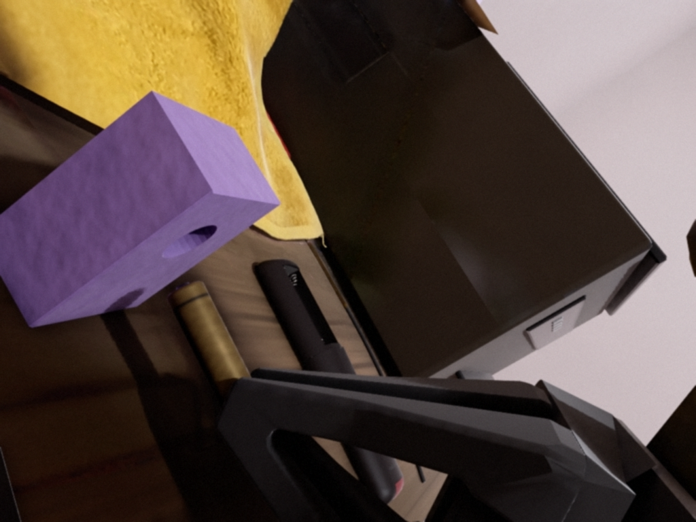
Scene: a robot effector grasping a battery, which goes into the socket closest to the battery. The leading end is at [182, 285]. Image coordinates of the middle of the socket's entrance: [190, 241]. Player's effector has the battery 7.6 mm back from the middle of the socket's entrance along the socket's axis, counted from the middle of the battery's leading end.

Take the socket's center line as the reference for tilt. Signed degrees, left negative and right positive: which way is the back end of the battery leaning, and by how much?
-3.7°

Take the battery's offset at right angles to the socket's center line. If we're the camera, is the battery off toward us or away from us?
away from us

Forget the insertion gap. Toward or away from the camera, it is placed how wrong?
Too far away from the camera

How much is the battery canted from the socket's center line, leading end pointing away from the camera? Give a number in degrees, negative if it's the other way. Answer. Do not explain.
-1.3

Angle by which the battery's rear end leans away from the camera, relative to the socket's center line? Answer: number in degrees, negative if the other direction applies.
1.3

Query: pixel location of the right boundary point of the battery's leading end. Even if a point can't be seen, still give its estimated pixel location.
[199, 277]

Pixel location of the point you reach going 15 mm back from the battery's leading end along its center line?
[207, 335]

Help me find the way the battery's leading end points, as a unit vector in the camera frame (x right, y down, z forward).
[-0.47, -0.88, 0.08]

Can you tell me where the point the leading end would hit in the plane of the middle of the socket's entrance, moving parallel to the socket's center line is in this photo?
[168, 261]

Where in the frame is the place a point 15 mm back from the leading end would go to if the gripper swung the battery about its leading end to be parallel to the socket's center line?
[210, 333]
